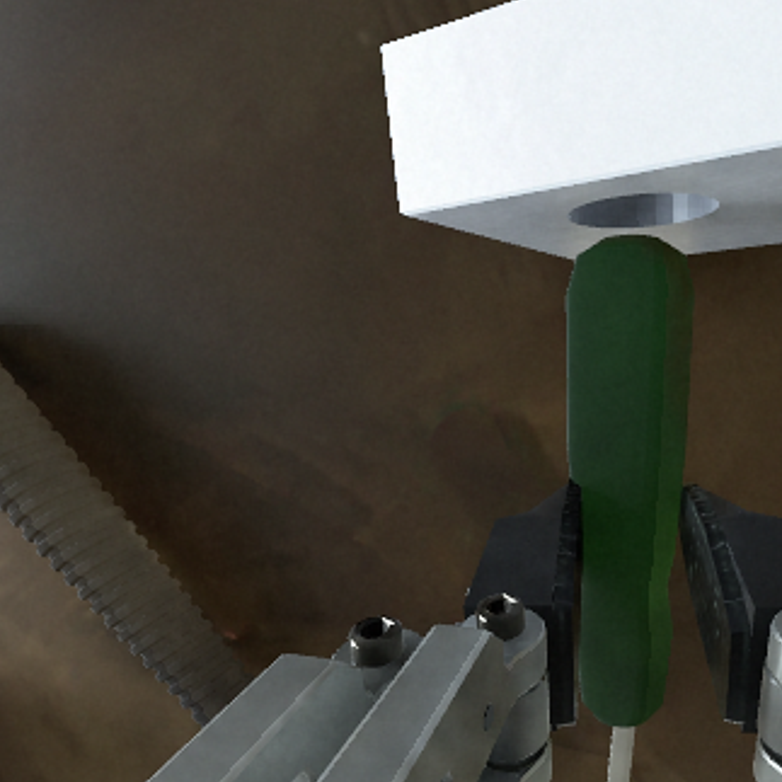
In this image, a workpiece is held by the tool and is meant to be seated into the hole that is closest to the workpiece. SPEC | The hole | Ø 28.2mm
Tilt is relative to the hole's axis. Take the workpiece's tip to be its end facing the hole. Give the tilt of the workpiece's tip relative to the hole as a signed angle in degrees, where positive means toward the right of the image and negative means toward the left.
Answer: +4°
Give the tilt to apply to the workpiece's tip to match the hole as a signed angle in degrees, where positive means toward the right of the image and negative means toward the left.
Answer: -4°
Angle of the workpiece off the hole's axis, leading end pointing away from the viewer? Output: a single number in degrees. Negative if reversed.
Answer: 3
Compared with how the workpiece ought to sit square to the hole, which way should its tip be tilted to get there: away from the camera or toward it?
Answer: Toward it
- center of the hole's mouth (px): [642, 212]
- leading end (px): [632, 241]
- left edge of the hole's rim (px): [566, 218]
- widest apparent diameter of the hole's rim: 153 px
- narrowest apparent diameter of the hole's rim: 34 px
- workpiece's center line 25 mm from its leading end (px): [627, 374]
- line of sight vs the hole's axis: 78°
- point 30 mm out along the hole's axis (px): [647, 375]
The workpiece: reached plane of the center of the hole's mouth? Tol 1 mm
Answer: no
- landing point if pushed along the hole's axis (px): [631, 213]
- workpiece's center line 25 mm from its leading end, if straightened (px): [637, 374]
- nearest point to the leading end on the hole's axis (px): [642, 240]
